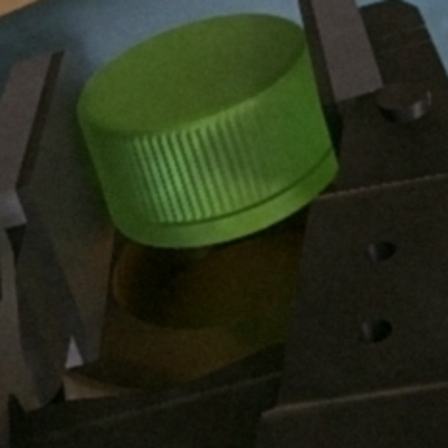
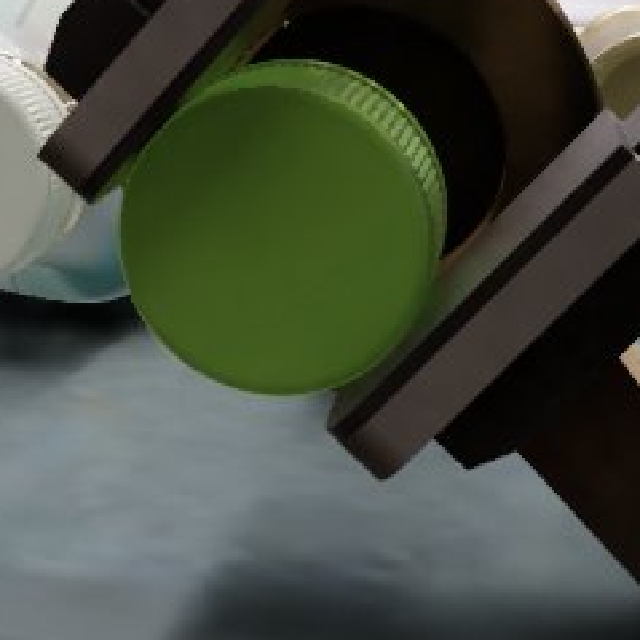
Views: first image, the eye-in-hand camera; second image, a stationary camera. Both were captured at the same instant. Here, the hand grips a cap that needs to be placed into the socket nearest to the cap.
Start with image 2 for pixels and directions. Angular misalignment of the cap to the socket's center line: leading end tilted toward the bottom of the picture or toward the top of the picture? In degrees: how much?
up, 1°
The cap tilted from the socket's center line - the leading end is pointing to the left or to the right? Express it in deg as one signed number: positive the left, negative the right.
0
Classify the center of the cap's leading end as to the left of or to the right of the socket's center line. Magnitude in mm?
left, 5.2 mm
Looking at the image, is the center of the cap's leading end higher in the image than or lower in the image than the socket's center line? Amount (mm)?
lower, 4.6 mm
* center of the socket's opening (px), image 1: (235, 244)
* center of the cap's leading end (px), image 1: (228, 175)
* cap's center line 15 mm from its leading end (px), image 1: (193, 71)
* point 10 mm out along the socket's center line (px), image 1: (212, 175)
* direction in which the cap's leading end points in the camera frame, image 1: [0.26, 0.90, 0.34]
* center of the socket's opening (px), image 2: (355, 154)
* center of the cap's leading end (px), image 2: (297, 206)
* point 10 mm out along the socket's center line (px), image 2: (343, 170)
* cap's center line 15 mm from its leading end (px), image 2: (272, 241)
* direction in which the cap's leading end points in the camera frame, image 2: [0.17, -0.10, 0.98]
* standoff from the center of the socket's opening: 5.6 mm
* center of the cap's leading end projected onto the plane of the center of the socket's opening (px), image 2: (304, 196)
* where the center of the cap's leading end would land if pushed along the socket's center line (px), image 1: (240, 212)
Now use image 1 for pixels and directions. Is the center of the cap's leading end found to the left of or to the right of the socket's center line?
right
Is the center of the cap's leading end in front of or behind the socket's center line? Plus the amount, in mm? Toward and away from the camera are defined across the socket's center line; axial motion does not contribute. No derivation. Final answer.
behind, 6.7 mm
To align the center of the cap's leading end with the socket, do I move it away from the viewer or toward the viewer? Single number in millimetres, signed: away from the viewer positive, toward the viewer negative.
-6.7
